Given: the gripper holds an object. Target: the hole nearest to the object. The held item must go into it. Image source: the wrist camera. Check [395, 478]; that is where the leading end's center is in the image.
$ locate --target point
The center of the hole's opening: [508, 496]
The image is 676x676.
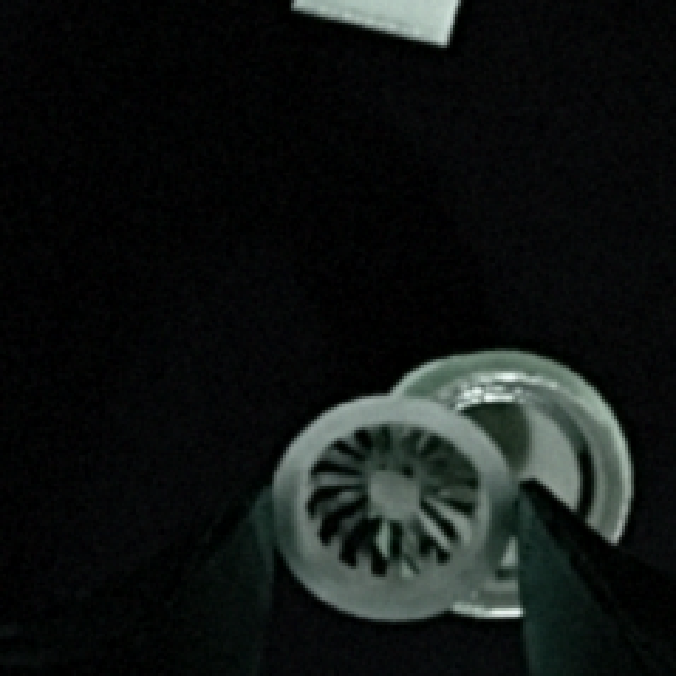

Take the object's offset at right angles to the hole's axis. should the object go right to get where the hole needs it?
yes
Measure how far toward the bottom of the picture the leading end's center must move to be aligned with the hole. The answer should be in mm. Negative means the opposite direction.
+5.5
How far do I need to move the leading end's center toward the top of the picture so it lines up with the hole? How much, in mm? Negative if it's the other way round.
-5.5
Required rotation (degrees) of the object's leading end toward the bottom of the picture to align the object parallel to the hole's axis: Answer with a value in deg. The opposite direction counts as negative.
+16
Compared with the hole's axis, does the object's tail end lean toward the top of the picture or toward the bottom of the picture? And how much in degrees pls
Down, 16 degrees
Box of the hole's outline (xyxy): [392, 380, 621, 608]
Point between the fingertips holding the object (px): [390, 473]
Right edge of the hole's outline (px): [622, 494]
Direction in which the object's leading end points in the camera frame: [0.05, -0.27, 0.96]
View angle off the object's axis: 23 degrees
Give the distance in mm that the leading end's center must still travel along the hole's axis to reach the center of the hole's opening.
Can't tell exactly when looking along the axis: probably 0 to 17 mm. A side view would help.
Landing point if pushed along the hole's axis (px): [395, 470]
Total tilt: 16 degrees
